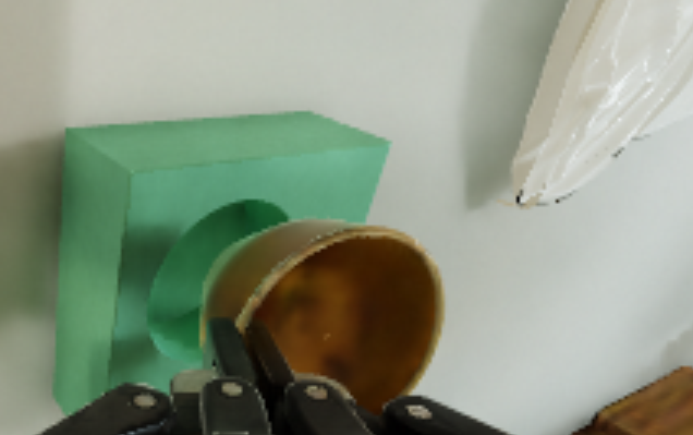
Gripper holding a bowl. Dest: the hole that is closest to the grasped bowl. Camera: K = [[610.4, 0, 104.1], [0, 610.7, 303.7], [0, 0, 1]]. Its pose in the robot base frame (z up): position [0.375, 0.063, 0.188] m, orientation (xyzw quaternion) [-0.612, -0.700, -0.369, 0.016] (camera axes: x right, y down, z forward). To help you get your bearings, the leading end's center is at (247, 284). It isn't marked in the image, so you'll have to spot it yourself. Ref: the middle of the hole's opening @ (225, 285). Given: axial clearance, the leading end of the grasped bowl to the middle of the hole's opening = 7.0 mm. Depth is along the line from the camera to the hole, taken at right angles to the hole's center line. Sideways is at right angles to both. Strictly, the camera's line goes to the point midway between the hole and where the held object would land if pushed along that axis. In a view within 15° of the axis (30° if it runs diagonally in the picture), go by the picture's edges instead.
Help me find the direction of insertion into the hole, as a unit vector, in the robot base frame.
[0.00, 0.00, -1.00]

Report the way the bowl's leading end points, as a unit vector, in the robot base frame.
[0.11, 0.20, -0.97]

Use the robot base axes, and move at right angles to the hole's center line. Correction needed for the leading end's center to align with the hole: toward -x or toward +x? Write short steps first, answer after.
Move toward the bottom of the picture ≈ 5.1 mm, along [0.90, -0.44, 0.00]
Move further from the camera ≈ -0.9 mm, along [0.44, 0.90, 0.00]
x: 5.1 × 0.9 + -0.9 × 0.44 = 4.2 mm
Final answer: +x

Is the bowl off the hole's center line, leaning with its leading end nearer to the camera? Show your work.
If it were straight, the bowl would be seen about 52° from end-on
It's seen about 39° from end-on
Its tail end leans 52 - 39 = 13° nearer to the camera, so its leading end points further from the camera
Final answer: No

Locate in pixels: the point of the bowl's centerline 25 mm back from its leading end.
(288, 313)

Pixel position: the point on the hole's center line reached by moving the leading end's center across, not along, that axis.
(237, 295)

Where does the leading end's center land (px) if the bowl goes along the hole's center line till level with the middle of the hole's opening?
(235, 275)
